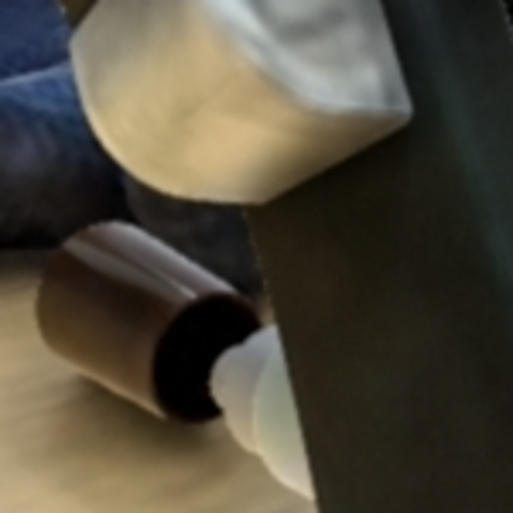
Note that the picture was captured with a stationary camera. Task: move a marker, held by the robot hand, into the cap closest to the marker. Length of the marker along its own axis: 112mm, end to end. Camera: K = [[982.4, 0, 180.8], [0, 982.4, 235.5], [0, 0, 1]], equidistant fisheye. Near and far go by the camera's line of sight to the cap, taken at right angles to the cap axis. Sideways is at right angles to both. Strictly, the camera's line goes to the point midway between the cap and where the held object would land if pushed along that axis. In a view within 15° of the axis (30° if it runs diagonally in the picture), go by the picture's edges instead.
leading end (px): [203, 373]
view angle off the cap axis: 42 deg
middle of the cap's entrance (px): [209, 359]
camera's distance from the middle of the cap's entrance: 10.4 cm
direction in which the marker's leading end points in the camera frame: [-0.49, -0.03, 0.87]
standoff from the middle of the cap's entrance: 0.18 cm
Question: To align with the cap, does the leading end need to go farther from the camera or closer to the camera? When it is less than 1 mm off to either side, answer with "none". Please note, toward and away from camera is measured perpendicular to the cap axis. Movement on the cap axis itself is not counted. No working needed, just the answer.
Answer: farther
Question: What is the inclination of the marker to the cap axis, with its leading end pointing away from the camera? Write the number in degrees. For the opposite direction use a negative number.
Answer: +11
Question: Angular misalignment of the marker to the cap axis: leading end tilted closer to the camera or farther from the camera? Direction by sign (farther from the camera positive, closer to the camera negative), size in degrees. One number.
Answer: +11
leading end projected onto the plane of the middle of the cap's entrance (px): [193, 367]
